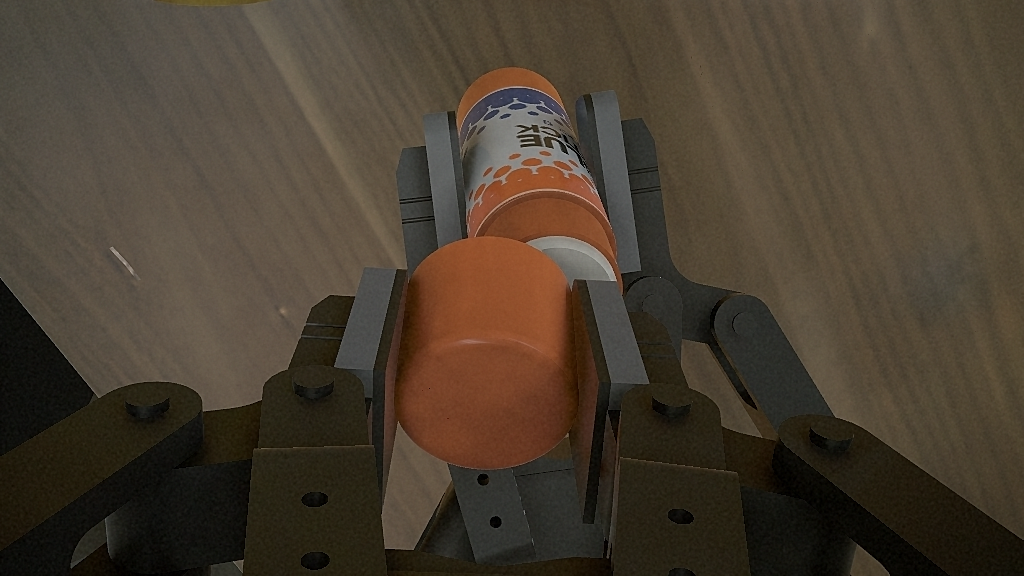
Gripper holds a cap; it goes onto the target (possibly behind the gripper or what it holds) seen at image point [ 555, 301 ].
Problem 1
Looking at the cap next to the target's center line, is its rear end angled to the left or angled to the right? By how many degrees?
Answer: left, 7 deg

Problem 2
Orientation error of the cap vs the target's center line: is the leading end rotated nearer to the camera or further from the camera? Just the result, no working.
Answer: nearer

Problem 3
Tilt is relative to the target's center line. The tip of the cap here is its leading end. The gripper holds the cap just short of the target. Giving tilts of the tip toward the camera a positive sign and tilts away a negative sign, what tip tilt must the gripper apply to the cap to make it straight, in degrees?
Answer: -8°

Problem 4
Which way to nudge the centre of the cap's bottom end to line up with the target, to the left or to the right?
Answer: right

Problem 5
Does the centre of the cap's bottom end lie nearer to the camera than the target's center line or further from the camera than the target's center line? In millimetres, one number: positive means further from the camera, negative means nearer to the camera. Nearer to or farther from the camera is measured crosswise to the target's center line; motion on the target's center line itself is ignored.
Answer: -6.9

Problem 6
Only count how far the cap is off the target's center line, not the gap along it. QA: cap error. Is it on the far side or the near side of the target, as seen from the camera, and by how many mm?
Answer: Near side, 6.9 mm

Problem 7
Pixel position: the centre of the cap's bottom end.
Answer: [488, 304]

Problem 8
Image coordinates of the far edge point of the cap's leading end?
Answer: [504, 367]

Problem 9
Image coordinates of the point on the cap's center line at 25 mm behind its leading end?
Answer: [485, 411]

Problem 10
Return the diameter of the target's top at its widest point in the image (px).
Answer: 130 px

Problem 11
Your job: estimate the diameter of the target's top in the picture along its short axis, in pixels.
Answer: 112 px

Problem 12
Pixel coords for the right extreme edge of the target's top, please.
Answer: [619, 288]

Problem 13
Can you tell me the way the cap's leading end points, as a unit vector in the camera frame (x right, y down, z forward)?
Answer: [0.00, -0.60, 0.80]

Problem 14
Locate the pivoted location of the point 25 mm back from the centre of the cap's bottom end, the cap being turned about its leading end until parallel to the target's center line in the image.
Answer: [501, 389]

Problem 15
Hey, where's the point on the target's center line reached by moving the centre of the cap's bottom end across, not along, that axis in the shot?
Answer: [561, 326]

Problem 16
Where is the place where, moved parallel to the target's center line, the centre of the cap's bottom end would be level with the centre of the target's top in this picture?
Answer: [485, 280]
